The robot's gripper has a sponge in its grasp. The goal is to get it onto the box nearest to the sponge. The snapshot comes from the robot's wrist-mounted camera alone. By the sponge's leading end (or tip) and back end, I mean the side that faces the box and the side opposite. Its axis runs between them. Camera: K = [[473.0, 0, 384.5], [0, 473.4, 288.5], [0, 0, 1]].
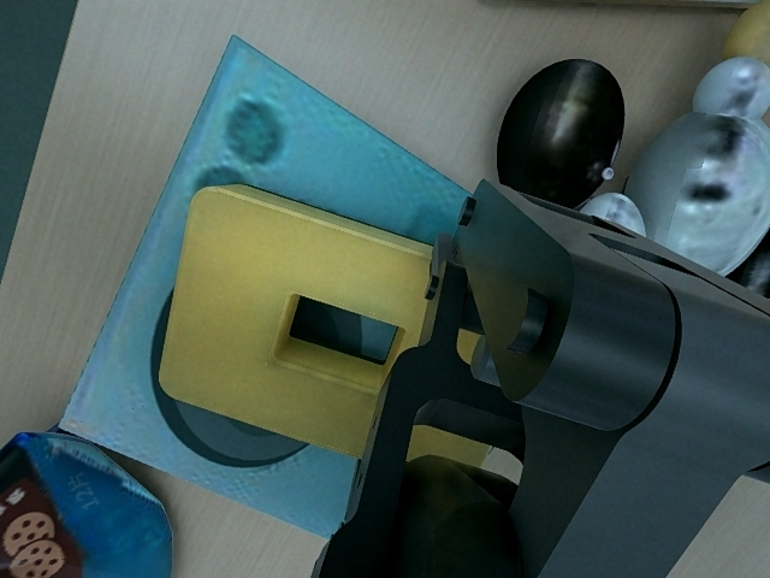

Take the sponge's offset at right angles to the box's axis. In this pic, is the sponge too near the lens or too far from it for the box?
Too near
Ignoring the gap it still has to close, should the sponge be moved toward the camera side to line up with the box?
No
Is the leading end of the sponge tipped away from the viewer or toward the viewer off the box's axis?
away
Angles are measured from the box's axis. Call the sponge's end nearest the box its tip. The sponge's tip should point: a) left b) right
a
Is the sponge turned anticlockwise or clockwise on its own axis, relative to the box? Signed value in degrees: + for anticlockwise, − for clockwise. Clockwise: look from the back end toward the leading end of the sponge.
12.3
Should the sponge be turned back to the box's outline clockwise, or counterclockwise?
clockwise
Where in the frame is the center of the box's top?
(333, 357)
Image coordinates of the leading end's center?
(352, 322)
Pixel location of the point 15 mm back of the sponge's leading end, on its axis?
(347, 338)
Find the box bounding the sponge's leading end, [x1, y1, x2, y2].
[186, 175, 532, 448]
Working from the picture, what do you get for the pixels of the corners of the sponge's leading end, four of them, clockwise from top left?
(229, 175), (532, 276), (458, 448), (186, 364)
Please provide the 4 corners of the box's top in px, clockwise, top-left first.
(229, 35), (621, 280), (401, 570), (51, 432)
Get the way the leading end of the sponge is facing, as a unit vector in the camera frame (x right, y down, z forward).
[0.03, -0.27, 0.96]
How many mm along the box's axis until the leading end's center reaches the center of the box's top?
9 mm
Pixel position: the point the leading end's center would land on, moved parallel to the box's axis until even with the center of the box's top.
(352, 311)
